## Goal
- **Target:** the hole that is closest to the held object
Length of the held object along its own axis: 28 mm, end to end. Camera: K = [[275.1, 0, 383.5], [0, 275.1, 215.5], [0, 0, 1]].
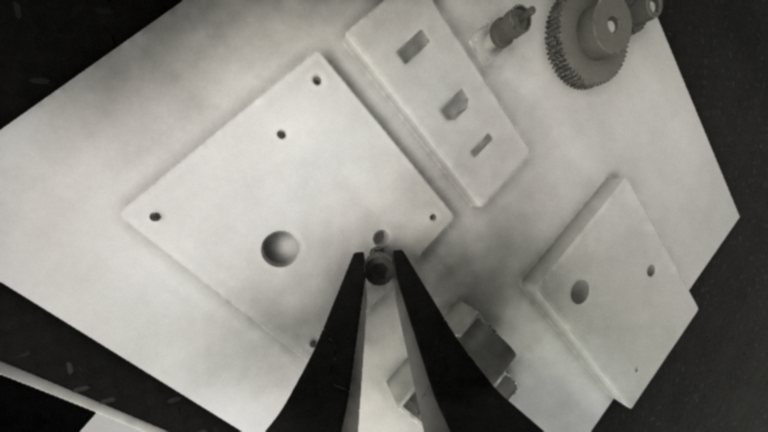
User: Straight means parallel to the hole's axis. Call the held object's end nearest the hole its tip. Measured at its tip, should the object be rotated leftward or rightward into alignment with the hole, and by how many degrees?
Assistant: Leftward, 15°
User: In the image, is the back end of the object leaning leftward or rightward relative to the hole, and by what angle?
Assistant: Leftward, 15°
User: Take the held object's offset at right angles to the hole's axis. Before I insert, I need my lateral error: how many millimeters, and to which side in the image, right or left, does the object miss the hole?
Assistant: 3 mm, left
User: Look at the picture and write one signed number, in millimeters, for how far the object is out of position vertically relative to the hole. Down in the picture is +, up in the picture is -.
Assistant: +7 mm
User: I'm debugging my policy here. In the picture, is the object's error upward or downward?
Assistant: Downward
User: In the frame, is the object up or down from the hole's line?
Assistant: It's down from the line in the frame.
